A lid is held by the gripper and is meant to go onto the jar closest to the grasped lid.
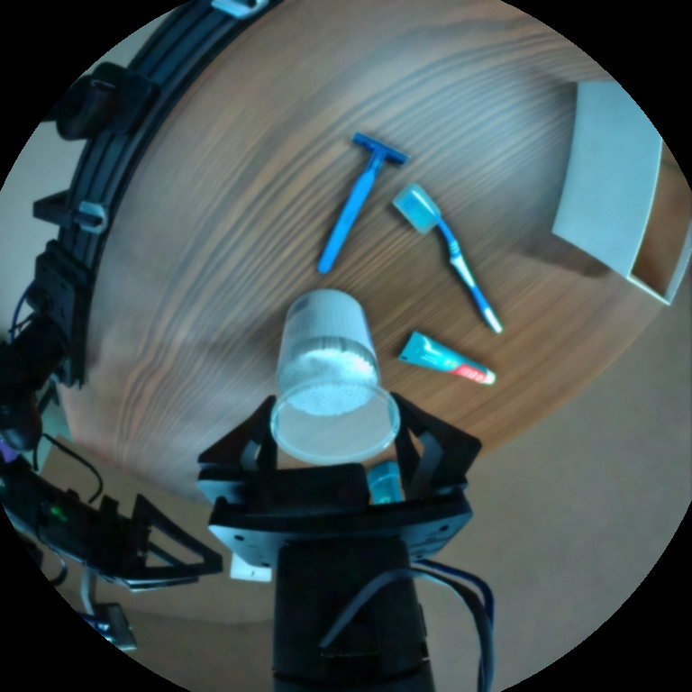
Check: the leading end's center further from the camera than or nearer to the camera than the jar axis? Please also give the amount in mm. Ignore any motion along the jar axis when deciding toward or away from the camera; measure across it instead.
Further, 0.2 mm

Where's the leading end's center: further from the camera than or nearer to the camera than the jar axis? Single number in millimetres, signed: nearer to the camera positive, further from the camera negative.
-0.2

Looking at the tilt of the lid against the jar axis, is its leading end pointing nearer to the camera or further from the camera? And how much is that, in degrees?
Further, 5.9 deg

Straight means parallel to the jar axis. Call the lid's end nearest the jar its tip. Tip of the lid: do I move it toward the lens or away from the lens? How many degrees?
Toward the lens, 5.9°
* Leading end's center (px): [335, 425]
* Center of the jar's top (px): [328, 387]
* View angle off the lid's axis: 50.4 deg

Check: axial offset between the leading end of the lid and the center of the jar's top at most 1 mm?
No
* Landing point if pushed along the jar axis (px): [332, 387]
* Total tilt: 5.9 deg
